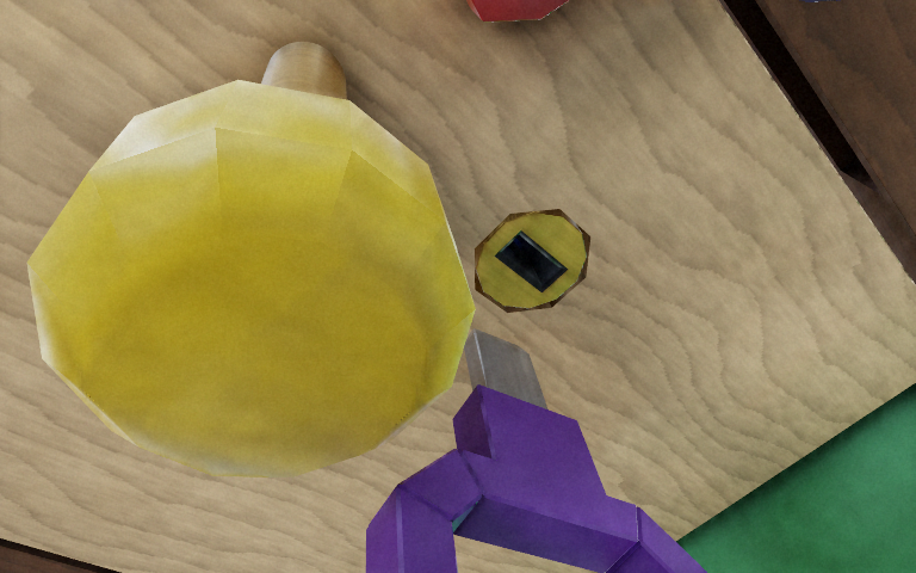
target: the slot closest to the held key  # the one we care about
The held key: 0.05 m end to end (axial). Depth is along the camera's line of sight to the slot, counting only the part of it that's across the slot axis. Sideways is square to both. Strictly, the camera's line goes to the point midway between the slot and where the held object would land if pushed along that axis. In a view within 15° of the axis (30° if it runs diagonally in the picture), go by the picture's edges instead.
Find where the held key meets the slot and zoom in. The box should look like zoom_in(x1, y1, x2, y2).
zoom_in(190, 103, 660, 573)
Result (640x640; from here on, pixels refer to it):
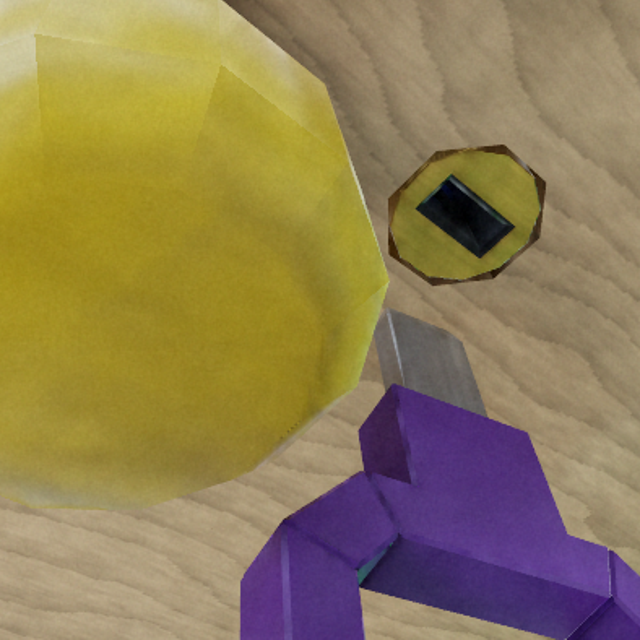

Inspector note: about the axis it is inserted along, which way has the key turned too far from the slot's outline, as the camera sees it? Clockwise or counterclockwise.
counterclockwise

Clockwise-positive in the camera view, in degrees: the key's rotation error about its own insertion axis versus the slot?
-15°

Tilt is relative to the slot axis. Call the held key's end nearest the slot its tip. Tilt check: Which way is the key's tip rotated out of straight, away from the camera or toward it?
The tip is rotated 4° away from the camera.

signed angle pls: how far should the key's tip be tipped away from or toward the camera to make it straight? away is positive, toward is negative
-4°

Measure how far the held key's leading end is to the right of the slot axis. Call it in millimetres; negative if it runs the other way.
-10

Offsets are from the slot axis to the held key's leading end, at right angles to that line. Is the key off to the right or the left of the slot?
It's off to the left.

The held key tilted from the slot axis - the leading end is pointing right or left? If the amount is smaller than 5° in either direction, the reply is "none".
none

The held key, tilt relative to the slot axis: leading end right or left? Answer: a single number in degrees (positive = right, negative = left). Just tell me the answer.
2

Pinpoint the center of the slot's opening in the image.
[465, 218]

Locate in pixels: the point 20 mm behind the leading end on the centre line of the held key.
[455, 473]

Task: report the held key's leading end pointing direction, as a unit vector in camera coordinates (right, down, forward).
[-0.12, -0.53, 0.84]

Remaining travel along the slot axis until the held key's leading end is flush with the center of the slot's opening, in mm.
18 mm

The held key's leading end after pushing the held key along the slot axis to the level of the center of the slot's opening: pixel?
[381, 227]

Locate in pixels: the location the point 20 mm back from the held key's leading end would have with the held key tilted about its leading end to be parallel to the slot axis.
[467, 480]
